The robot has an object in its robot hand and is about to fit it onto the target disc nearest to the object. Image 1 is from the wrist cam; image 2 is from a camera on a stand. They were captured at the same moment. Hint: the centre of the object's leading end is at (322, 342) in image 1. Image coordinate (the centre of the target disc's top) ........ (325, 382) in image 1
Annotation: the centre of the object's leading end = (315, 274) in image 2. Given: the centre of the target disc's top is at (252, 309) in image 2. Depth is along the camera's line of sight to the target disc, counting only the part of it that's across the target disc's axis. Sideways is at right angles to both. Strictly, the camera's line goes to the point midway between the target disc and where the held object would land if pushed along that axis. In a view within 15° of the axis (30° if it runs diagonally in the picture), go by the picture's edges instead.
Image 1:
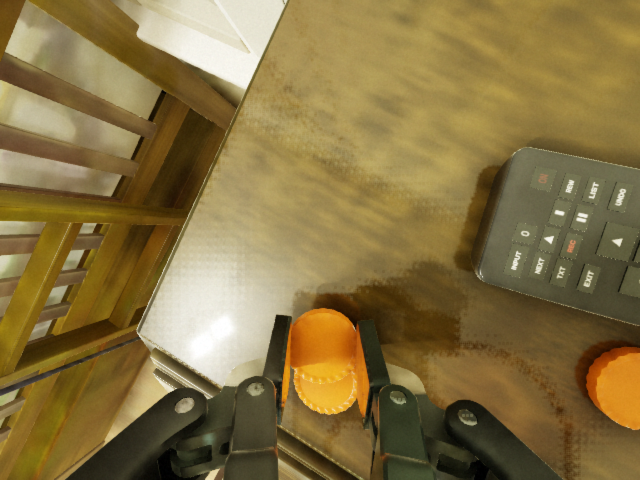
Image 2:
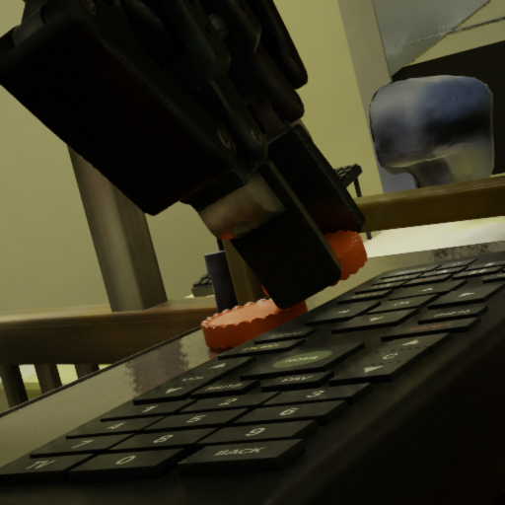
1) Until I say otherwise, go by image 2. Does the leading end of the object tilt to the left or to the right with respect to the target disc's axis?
Right
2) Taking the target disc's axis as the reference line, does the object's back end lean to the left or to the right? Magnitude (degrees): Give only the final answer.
5° left
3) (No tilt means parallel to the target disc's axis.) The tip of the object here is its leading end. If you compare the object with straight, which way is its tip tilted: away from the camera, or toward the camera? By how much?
Away from the camera, 10 degrees
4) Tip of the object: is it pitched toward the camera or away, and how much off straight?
Away, 10°
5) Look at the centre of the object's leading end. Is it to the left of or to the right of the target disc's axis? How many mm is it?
21 mm right
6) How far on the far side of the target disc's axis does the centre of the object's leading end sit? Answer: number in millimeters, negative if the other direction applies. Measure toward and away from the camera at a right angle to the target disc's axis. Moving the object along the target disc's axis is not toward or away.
-6
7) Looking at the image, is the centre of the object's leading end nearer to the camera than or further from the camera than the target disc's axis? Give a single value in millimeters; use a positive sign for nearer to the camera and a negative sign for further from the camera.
+6
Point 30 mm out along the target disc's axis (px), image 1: (312, 420)
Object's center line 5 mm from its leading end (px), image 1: (322, 347)
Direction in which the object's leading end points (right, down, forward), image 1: [0.00, -0.09, 1.00]
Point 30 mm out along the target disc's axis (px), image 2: (226, 212)
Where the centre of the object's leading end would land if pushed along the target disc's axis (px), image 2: (321, 295)
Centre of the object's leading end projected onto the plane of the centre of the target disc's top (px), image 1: (325, 337)
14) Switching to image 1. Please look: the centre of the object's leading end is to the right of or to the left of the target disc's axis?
Left
